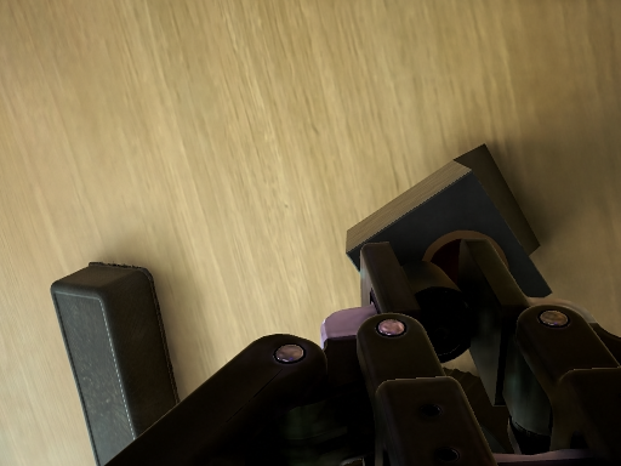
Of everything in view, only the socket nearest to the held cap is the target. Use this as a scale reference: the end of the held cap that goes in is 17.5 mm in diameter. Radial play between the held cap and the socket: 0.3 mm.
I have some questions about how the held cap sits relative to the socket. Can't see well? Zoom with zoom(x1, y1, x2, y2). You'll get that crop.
zoom(250, 150, 540, 440)
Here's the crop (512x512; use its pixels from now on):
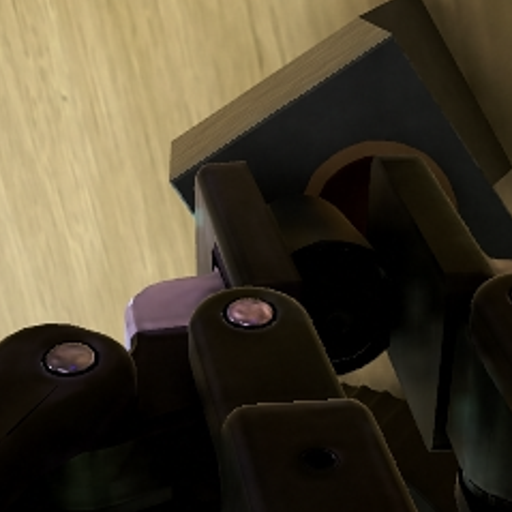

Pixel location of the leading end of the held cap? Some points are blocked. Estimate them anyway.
(296, 245)

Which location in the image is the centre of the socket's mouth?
(378, 217)

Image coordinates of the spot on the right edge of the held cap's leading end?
(351, 244)

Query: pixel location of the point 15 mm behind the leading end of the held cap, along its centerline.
(318, 286)

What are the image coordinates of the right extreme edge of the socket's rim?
(442, 218)

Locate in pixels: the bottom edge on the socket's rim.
(375, 279)

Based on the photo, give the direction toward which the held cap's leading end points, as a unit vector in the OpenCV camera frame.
[-0.04, -0.28, 0.96]

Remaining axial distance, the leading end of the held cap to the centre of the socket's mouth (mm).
3.5 mm

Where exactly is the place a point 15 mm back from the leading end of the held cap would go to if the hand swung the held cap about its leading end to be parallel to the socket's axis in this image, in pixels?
(307, 273)

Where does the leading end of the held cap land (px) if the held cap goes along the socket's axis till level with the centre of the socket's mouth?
(294, 239)

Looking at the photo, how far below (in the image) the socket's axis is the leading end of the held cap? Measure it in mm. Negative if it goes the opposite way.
3.4

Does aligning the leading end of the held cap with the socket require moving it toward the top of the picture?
Yes

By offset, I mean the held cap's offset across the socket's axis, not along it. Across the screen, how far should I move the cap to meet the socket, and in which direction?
11.8 mm to the right

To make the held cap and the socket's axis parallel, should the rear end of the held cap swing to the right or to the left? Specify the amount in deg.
6° left

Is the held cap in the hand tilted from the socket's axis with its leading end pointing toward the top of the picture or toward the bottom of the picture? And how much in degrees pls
7° up

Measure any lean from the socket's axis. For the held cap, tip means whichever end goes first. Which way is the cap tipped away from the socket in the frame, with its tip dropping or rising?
rising

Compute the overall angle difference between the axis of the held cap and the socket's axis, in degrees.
9
